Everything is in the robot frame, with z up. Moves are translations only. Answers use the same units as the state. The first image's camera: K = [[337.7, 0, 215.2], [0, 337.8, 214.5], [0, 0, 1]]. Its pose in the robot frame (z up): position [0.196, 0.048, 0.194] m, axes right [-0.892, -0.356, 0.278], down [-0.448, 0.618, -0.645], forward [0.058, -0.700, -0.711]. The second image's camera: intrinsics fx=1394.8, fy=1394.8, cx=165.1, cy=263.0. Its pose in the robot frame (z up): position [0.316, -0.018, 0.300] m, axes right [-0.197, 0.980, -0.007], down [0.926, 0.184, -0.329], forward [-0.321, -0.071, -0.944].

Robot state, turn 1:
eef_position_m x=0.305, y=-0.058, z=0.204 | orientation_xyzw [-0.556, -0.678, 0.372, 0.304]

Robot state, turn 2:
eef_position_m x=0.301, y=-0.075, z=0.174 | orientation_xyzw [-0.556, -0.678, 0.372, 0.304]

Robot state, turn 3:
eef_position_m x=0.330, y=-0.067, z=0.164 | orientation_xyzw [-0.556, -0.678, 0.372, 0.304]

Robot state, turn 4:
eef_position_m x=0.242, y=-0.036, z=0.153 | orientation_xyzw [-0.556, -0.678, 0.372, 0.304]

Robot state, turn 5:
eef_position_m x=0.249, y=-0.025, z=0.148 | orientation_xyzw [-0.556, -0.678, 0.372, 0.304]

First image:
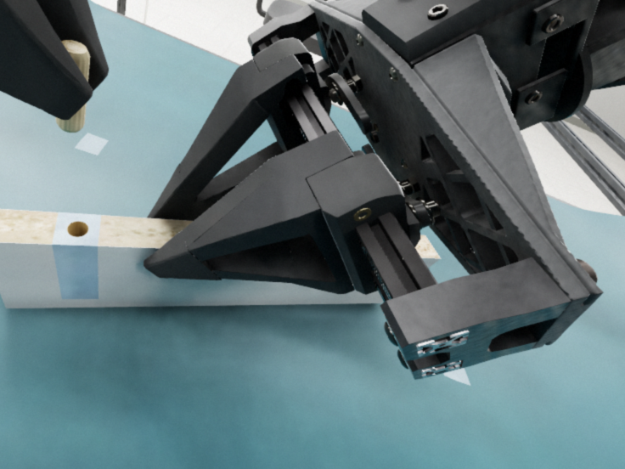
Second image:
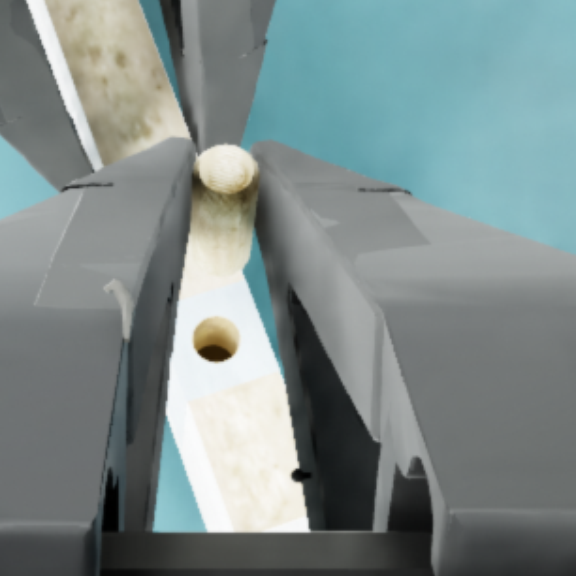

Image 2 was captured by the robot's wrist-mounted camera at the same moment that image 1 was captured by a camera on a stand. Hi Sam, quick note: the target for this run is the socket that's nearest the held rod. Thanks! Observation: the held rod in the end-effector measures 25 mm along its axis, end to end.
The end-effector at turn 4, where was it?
x=0.242, y=-0.036, z=0.153
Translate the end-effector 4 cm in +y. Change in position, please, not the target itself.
x=0.000, y=0.040, z=0.000
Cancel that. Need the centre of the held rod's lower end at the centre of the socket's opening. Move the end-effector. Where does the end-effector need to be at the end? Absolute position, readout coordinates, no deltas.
x=0.247, y=-0.025, z=0.099
